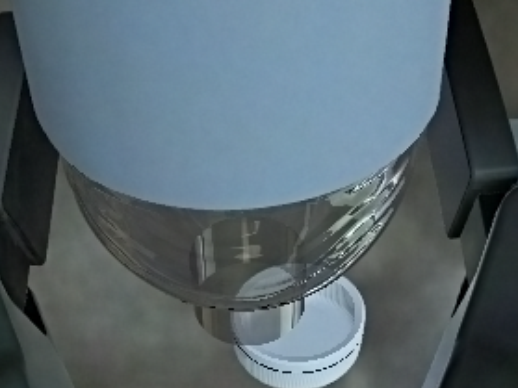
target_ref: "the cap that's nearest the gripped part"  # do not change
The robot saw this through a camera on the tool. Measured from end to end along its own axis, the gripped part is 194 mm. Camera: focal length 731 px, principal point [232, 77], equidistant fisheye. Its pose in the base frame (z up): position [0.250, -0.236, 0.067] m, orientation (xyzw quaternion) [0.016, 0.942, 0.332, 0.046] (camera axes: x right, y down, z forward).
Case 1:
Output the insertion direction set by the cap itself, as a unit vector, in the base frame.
[0.00, 0.99, 0.11]
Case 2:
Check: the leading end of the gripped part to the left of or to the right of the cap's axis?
Left
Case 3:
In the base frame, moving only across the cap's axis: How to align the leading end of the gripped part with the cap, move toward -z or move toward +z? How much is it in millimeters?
0.8 mm +z
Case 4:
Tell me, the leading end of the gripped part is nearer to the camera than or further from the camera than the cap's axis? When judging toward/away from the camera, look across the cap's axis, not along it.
Further
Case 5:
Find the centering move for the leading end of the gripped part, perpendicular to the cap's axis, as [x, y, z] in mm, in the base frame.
[-10.1, -0.1, 0.8]
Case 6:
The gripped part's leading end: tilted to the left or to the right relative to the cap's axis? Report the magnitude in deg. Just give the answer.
0°
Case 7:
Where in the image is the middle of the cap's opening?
[297, 310]
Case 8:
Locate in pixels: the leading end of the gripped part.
[249, 302]
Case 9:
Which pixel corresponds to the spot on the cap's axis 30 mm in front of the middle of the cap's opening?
[299, 204]
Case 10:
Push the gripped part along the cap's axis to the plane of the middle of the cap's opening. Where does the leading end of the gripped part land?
[249, 306]
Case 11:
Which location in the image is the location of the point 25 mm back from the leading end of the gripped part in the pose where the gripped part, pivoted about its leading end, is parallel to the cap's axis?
[244, 215]
